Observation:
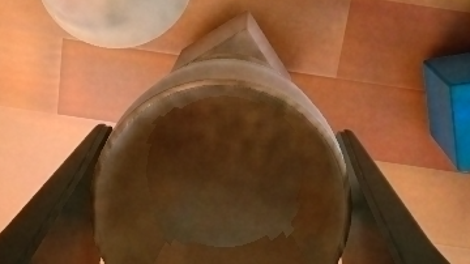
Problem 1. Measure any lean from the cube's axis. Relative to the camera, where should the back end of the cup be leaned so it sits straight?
Away from the camera

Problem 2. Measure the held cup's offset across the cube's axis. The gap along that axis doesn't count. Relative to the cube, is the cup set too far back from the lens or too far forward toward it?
Too far back from the lens, 5.3 mm.
